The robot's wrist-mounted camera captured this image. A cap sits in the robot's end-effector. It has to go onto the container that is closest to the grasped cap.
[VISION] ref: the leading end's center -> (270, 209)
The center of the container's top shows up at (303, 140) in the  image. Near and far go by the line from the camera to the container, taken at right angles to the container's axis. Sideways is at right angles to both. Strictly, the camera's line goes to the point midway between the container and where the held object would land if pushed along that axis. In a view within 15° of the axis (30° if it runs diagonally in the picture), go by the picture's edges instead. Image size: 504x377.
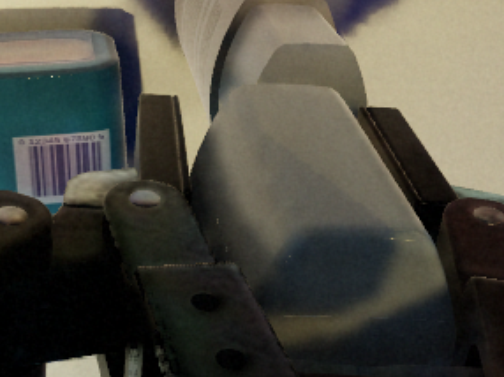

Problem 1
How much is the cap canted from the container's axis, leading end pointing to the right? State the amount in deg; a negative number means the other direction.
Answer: 0.9
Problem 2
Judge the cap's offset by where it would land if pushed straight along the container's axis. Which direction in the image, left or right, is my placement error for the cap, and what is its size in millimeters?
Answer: Left, 11 mm
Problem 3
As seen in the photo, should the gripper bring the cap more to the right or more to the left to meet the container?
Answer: It should bring it more to the right.
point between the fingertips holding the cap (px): (262, 146)
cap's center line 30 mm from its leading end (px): (312, 324)
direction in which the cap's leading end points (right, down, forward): [-0.04, -0.36, 0.93]
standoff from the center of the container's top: 26 mm
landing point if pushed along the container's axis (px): (244, 143)
